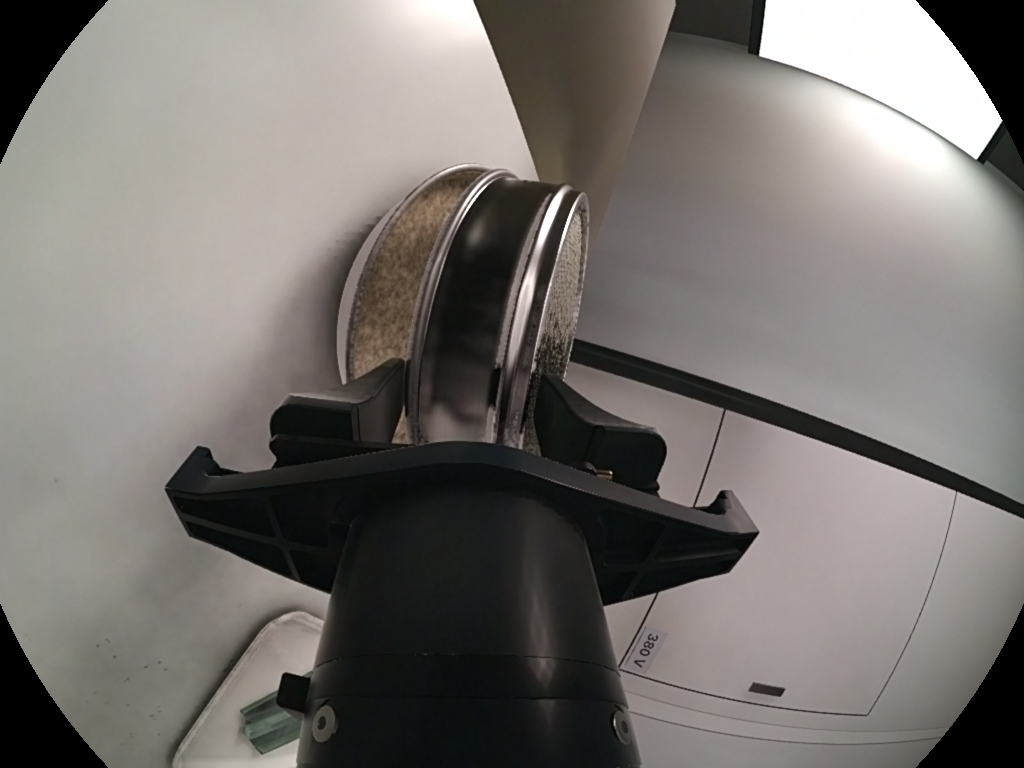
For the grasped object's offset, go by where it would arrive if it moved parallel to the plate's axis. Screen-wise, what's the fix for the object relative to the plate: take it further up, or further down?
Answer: Take it further up on the screen.

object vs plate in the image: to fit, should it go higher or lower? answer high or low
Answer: high

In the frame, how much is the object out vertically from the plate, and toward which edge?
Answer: 4.4 mm, toward the bottom edge

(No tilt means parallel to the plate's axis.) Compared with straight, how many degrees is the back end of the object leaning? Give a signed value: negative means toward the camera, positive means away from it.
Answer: +9°

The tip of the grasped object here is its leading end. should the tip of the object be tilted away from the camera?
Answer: yes

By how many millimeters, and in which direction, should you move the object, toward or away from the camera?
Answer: 10.9 mm away from the camera

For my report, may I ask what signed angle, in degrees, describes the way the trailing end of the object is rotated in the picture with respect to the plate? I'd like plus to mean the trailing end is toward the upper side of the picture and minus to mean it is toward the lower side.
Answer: +5°

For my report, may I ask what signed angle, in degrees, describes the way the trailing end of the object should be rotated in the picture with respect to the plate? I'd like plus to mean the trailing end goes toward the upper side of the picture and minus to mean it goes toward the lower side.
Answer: -5°
